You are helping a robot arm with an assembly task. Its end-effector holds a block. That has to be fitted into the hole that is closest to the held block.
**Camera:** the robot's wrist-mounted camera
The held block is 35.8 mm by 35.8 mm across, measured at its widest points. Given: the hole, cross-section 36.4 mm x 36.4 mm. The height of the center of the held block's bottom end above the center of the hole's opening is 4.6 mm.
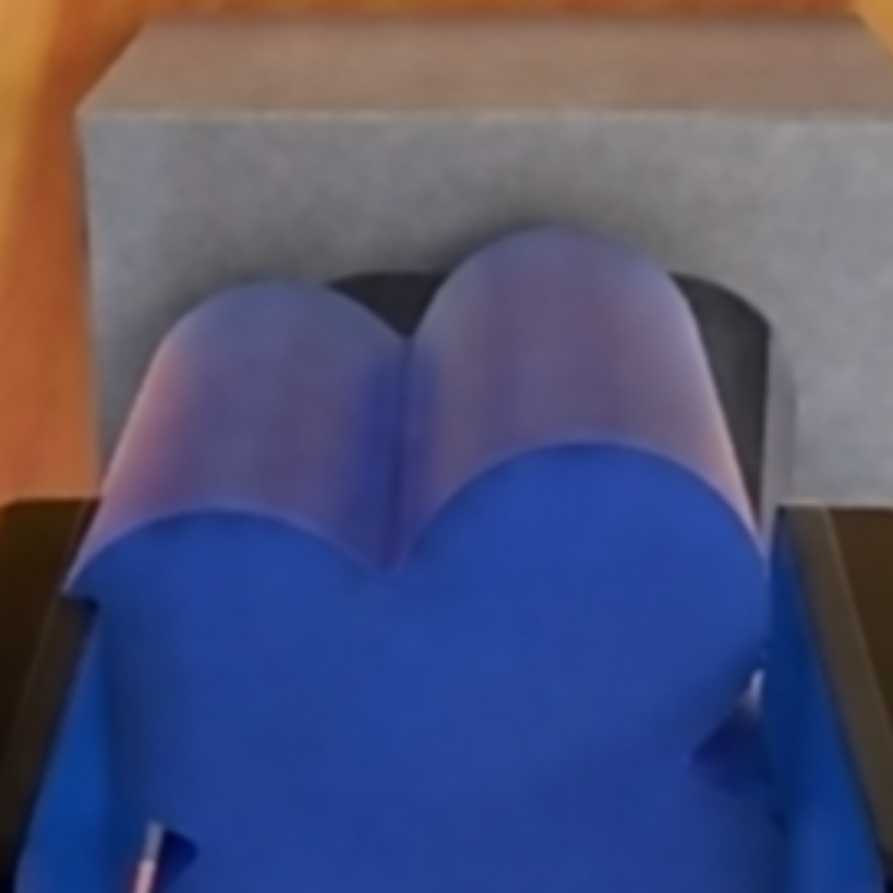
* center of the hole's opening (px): (518, 533)
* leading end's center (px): (446, 516)
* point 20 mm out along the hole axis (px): (519, 659)
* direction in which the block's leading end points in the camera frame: [0.02, -0.38, 0.92]
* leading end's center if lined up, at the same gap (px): (518, 559)
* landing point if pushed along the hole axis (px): (448, 491)
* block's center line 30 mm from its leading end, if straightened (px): (433, 722)
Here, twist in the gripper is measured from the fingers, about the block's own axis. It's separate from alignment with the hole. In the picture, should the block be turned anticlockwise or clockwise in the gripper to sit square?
clockwise
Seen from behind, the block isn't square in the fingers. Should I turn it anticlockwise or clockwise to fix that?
clockwise
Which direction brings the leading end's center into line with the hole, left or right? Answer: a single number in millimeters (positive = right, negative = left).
4.7
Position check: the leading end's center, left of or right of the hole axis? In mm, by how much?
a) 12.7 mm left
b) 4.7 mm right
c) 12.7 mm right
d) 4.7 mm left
d
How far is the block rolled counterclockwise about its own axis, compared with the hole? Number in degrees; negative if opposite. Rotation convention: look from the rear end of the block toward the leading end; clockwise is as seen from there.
11
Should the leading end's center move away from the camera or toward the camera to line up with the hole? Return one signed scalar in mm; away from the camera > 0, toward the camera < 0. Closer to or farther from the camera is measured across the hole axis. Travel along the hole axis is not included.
2.9
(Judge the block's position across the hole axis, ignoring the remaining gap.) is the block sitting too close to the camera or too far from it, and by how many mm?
too close to the camera, 2.9 mm
